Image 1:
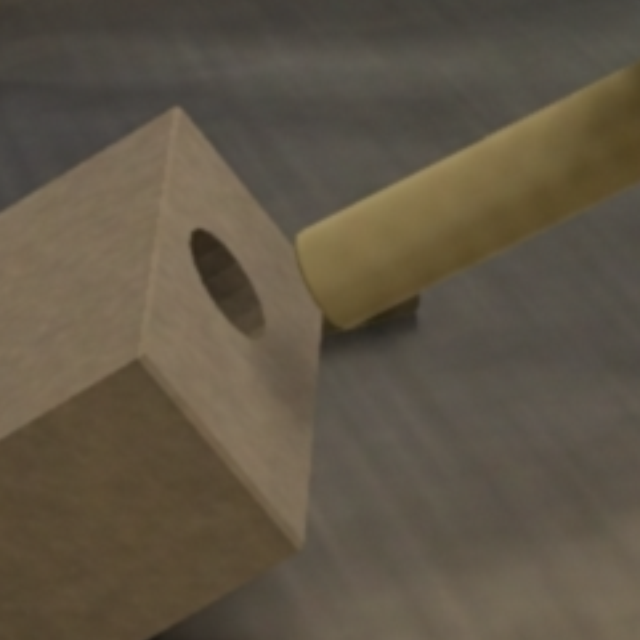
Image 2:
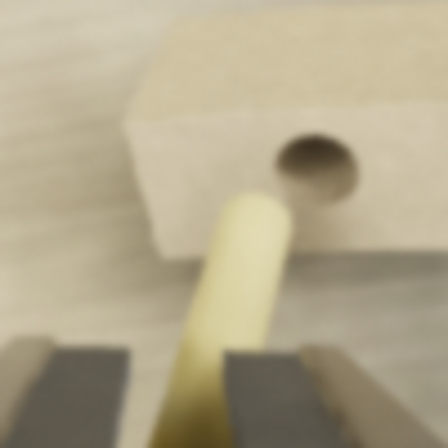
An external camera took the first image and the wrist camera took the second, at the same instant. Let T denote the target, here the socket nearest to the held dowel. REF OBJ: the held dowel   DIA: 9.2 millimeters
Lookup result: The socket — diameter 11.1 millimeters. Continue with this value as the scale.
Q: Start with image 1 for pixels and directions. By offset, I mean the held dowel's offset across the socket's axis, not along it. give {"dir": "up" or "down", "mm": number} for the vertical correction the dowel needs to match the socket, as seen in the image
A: {"dir": "up", "mm": 4.0}

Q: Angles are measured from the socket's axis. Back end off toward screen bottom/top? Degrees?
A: Toward screen bottom, 4°

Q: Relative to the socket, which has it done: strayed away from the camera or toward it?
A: toward

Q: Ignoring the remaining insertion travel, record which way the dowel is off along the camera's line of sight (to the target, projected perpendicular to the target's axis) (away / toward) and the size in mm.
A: Toward, 5.8 mm

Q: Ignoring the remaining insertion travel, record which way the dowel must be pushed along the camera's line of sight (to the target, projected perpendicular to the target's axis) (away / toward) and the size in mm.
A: Away, 5.8 mm
